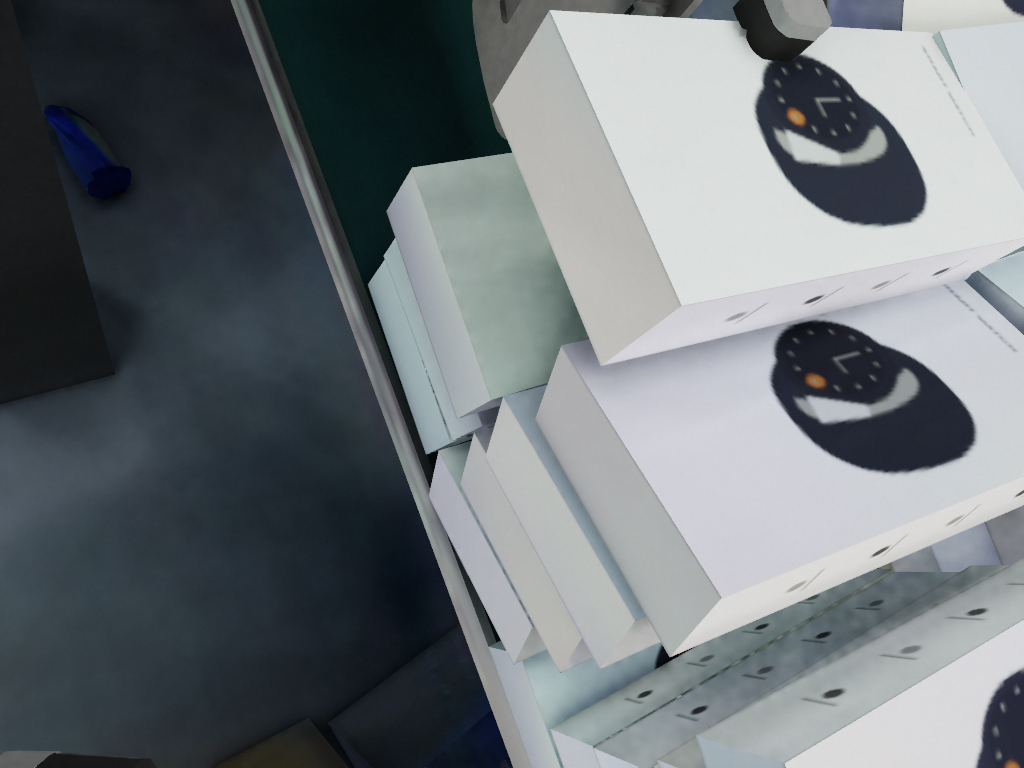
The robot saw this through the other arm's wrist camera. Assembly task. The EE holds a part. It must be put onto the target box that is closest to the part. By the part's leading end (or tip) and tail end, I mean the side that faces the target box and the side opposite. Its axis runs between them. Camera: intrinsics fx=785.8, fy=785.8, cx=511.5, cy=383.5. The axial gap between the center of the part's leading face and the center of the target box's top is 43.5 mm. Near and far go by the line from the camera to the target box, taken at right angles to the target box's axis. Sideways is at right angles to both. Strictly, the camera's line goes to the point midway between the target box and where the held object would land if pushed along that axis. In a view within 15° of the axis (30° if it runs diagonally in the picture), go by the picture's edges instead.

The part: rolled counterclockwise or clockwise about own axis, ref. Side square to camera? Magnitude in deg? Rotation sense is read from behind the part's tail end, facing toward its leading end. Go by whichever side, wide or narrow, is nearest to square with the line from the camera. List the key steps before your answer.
Across its leading end, its midline runs from (702, 100) to (807, 317)
Square to the camera, that would run from (673, 108) to (833, 302)
So it's rolled about 22° clockwise
Answer: 22 degrees clockwise
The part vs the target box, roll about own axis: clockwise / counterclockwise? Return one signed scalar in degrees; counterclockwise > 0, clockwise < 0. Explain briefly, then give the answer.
Across its leading end, its midline runs from (702, 100) to (807, 317)
Matched to the target box, that would run from (699, 101) to (810, 316)
So it's rolled about 2° clockwise
Answer: -2
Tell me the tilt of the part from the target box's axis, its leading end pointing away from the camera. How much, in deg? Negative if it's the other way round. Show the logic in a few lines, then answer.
Leading end at (753, 205)
30 mm back along its center line: (825, 146)
If it were straight, that would be at (824, 160)
The difference has a component of 9.5 px farther from the camera
At about 2.42 px/mm, that's 9.5 / 2.42 = 3.9 mm
Its tail end leans asin(3.9 / 30) = 7° that way, so its leading end points closer to the camera
Answer: -7
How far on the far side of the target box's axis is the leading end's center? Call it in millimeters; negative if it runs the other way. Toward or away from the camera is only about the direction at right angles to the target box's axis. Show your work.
Leading end at (753, 205), target box at (651, 237)
Gap along the axis ≈ 43.5 mm
Pushed straight on, it lands at (673, 255)
Its miss has a component of 9.1 px farther from the camera
Scale that way ≈ 2.17 px/mm
Offset = 9.1 / 2.17 = 4.2 mm
Answer: 4.2
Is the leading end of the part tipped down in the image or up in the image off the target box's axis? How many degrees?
6 degrees down
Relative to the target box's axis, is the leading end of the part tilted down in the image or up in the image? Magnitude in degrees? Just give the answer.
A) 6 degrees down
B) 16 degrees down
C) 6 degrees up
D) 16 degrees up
A
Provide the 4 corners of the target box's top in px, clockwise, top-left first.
(411, 165), (772, 112), (842, 293), (490, 401)
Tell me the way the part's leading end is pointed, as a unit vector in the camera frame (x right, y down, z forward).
[-0.42, 0.37, 0.83]
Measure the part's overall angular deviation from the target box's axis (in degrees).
10
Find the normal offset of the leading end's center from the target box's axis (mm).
10.7
